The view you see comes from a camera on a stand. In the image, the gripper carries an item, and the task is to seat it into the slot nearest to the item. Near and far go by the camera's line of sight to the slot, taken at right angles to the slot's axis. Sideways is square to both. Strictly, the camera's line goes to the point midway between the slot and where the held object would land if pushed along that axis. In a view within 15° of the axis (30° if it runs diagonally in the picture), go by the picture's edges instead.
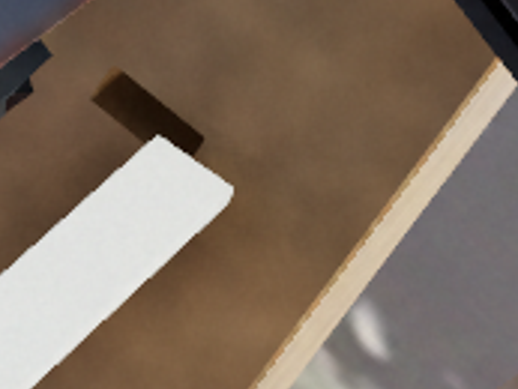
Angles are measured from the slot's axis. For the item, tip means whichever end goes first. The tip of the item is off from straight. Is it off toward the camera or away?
toward
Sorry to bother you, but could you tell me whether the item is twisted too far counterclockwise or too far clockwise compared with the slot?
Counterclockwise
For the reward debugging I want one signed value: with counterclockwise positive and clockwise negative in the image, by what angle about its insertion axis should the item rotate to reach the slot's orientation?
-6°
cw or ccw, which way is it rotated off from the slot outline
ccw
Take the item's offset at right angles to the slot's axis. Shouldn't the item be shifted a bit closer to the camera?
No
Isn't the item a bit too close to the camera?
Yes
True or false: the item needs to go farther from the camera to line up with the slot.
True
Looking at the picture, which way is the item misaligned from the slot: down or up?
Down
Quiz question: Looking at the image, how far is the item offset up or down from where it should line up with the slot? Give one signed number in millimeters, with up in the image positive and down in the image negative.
-5 mm
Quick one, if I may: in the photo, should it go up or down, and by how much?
Up, 5 mm
